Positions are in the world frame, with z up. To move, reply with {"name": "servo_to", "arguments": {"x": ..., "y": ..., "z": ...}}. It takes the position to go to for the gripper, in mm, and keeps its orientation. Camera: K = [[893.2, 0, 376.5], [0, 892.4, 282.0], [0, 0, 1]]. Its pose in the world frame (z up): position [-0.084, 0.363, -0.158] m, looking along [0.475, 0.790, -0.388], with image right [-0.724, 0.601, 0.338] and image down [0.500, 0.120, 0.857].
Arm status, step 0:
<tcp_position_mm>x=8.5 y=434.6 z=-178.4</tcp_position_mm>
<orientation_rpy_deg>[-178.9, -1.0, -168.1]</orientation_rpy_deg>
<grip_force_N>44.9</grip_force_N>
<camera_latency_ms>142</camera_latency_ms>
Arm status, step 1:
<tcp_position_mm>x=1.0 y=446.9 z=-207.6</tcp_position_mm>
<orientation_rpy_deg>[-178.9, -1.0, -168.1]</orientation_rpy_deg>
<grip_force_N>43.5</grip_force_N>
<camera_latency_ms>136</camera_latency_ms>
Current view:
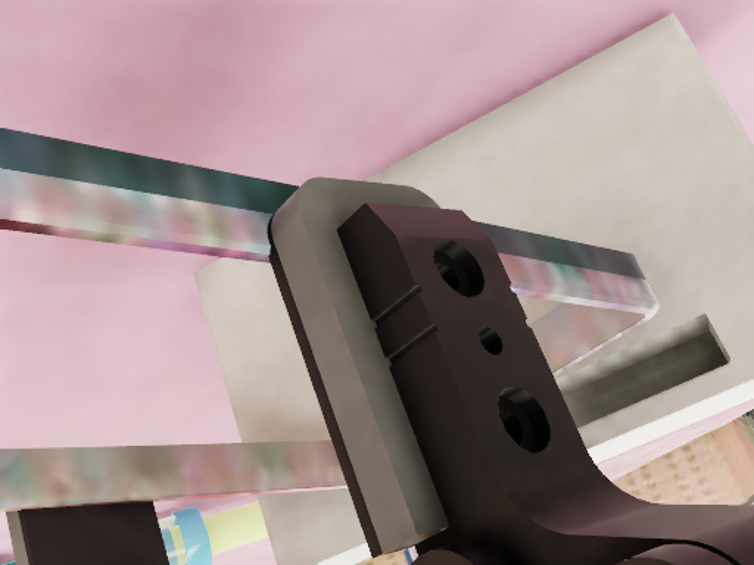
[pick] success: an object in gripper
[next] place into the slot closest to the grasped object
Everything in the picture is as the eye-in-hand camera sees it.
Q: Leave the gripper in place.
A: {"name": "servo_to", "arguments": {"x": 1.0, "y": 446.9, "z": -207.6}}
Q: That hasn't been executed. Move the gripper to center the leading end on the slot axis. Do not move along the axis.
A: {"name": "servo_to", "arguments": {"x": -0.7, "y": 447.4, "z": -203.5}}
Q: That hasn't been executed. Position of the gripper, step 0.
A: x=8.5 y=434.6 z=-178.4
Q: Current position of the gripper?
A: x=1.0 y=446.9 z=-207.6
